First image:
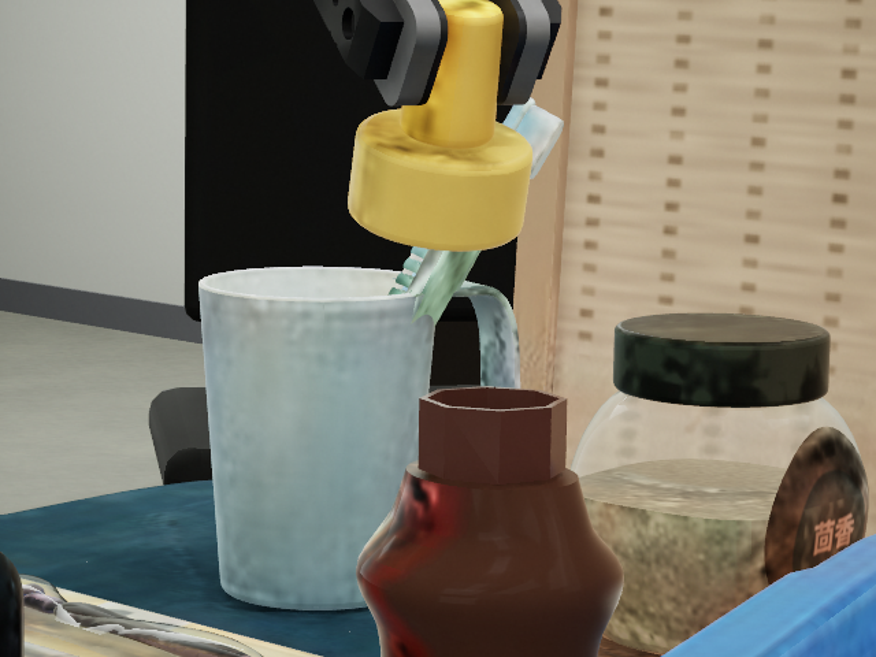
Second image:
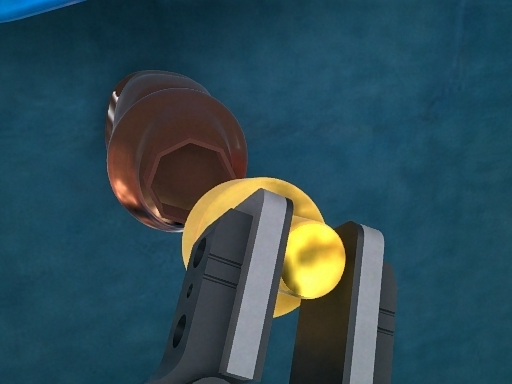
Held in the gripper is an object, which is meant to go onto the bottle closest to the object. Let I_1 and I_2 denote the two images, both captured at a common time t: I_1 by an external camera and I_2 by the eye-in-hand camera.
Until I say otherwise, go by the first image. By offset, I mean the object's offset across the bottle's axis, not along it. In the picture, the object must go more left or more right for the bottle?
More right

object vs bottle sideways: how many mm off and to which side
12.6 mm, left

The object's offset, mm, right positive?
-12.6 mm

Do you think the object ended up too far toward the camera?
Yes

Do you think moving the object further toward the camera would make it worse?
Yes

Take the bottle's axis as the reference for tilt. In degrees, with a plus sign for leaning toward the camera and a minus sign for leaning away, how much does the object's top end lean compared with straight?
+14°

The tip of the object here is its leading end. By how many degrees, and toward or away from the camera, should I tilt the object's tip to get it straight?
14 degrees, toward the camera.

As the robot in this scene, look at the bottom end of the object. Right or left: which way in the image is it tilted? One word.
left

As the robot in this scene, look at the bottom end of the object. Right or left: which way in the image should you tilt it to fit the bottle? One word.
right

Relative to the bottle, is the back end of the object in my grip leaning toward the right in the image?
Yes
